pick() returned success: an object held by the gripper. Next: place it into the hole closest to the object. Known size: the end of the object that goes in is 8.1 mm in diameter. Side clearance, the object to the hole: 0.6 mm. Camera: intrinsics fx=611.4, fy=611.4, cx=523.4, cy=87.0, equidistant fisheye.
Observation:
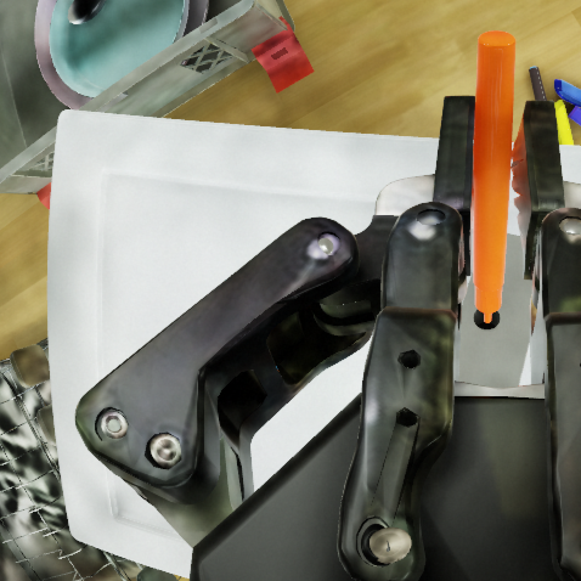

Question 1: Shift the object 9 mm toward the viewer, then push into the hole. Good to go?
No. That move goes the wrong way. Tilt the object's back end 14° toward the viewer, pivoting on its leading end. Move the object 9 mm away from the viewer. Then guide it straight in.

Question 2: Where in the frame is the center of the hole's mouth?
(486, 317)

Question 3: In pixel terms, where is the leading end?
(487, 321)

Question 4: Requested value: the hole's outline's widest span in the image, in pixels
27

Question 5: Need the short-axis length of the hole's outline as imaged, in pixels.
24

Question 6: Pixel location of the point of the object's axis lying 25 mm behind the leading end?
(489, 269)

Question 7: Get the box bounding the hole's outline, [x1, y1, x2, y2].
[473, 306, 500, 329]

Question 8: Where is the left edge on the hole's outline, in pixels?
(473, 317)

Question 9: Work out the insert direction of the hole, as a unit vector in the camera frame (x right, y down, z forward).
[-0.07, 0.71, 0.70]

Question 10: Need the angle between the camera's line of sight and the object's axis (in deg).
38

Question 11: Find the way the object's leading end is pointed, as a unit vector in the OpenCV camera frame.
[-0.06, 0.86, 0.50]

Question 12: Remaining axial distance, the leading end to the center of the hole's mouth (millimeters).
18 mm

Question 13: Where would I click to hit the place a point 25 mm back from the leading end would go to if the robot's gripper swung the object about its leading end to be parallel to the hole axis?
(489, 286)

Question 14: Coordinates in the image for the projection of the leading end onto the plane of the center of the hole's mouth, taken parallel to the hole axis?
(486, 342)

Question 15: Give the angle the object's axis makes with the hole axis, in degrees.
14
